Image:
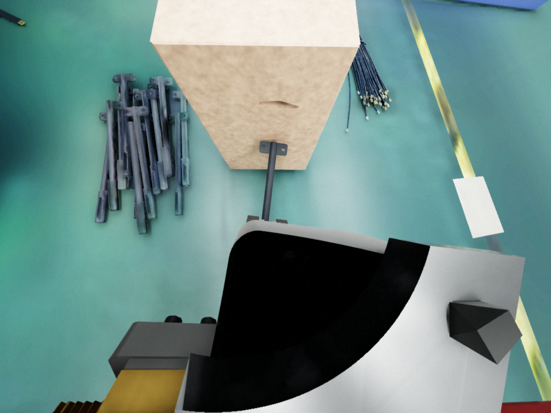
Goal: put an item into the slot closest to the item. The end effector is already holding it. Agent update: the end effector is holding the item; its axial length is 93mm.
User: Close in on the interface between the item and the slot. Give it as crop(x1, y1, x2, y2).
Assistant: crop(200, 100, 350, 250)
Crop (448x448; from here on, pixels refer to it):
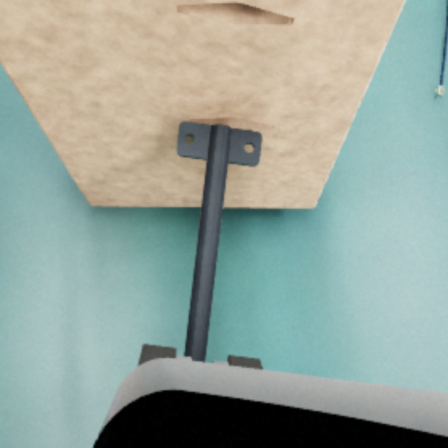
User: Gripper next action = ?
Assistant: Tilt the item's rear end 6° to the right and 11° toward the viewer, pivoting on its leading end. Move the item 2 mm to the right and 2 mm away from the viewer. Then slide it straight in.
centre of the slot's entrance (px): (232, 123)
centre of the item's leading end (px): (221, 126)
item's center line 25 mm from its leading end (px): (208, 241)
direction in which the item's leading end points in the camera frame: [0.11, -0.99, 0.00]
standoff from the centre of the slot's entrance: 2 mm
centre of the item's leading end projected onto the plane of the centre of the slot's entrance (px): (221, 117)
